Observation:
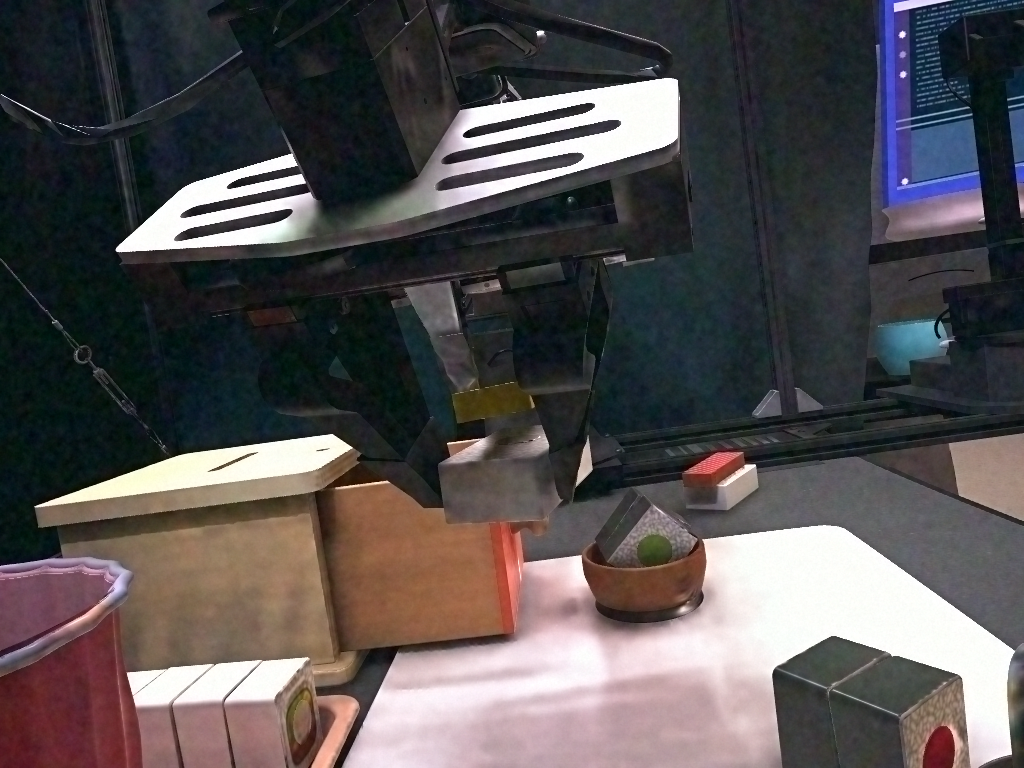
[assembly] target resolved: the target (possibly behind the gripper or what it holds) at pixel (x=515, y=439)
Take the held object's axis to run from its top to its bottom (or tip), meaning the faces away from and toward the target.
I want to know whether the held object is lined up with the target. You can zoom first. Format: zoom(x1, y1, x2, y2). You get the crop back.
zoom(380, 270, 670, 560)
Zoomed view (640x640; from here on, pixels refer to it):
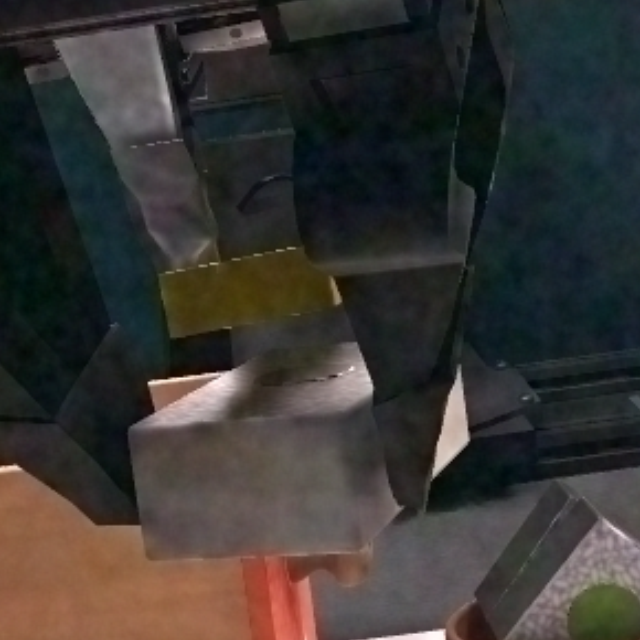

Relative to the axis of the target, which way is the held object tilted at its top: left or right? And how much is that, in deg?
3.0 deg left

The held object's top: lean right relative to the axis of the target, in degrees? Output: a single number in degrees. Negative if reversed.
-3.0

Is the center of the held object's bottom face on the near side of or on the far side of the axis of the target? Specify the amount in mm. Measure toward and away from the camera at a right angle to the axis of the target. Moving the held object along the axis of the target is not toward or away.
Unclear from this view: probably between 6.0 mm to the near side and 5.0 mm to the far side. I'd look again from closer, or from another side.

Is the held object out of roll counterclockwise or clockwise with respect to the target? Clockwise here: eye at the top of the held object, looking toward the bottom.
counterclockwise

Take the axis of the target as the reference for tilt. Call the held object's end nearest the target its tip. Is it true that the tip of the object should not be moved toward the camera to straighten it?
Yes

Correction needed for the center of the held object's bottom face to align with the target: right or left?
right

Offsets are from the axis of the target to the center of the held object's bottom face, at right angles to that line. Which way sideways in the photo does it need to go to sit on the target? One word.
right
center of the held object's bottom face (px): [282, 311]
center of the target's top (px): [299, 373]
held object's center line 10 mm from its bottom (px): [271, 253]
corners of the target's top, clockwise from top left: [108, 428], [267, 346], [456, 328], [343, 409]
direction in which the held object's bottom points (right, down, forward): [0.19, 0.98, 0.00]
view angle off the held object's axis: 88.1 deg
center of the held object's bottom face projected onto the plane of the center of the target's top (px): [291, 371]
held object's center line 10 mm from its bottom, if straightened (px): [274, 252]
